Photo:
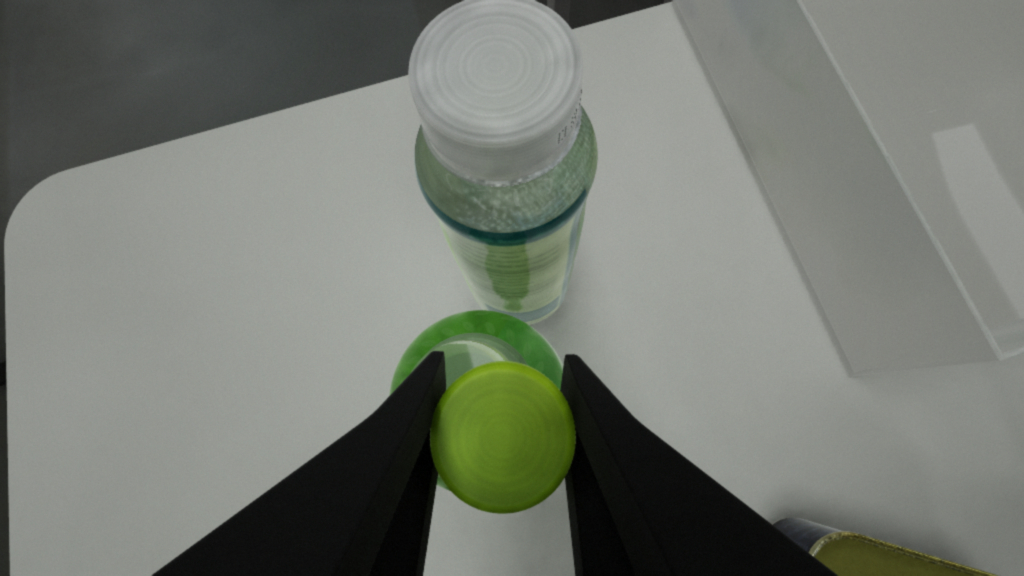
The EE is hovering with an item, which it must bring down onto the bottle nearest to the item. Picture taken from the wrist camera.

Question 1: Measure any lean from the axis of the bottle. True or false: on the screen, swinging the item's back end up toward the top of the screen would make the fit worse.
False

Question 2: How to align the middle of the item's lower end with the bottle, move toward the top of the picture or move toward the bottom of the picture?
up

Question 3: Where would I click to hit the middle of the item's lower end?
(503, 429)

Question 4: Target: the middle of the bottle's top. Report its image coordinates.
(454, 394)

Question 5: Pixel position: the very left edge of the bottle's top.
(403, 394)

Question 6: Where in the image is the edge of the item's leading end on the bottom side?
(502, 501)

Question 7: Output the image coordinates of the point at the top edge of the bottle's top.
(456, 342)

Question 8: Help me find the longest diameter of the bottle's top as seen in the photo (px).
105 px

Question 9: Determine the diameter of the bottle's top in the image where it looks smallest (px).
100 px

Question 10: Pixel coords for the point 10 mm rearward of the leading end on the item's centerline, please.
(503, 435)

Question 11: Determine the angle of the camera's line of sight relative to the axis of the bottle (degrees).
10°

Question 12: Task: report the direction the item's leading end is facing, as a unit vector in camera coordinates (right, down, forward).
[-0.01, 0.17, 0.99]

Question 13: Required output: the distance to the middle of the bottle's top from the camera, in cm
12.4 cm

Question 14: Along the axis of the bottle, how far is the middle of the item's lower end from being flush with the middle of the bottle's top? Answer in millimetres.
Hard to tell from nearly end-on: probably 3 to 17 mm. A look from the side would help.

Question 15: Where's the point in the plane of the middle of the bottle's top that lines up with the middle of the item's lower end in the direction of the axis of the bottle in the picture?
(506, 427)
